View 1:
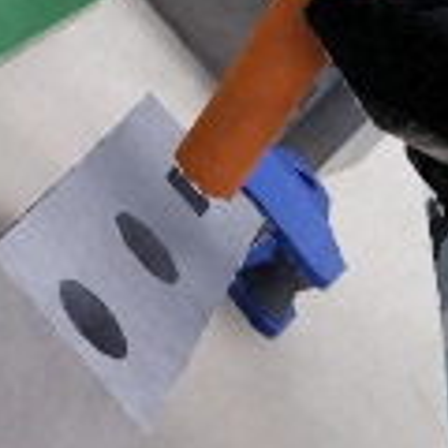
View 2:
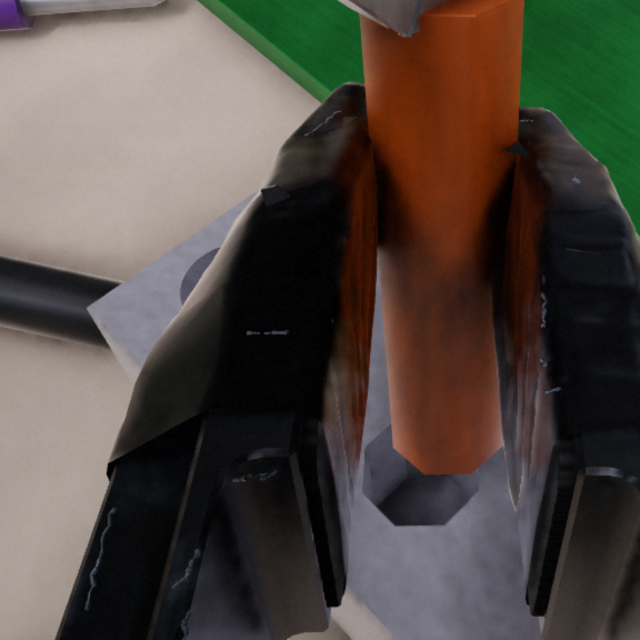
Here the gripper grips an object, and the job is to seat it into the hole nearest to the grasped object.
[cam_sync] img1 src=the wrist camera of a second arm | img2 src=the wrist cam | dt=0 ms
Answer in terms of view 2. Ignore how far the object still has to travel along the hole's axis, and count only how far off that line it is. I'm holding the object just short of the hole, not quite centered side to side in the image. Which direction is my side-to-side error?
Rightward.
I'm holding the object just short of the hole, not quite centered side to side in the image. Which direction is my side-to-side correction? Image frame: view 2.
Leftward.
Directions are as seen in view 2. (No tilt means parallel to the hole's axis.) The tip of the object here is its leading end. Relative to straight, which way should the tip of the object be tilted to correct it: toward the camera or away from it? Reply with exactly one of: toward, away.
away
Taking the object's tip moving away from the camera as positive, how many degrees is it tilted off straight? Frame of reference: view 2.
-13°
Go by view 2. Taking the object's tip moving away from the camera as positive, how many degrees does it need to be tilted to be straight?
13°
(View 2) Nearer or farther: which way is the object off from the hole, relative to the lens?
Nearer
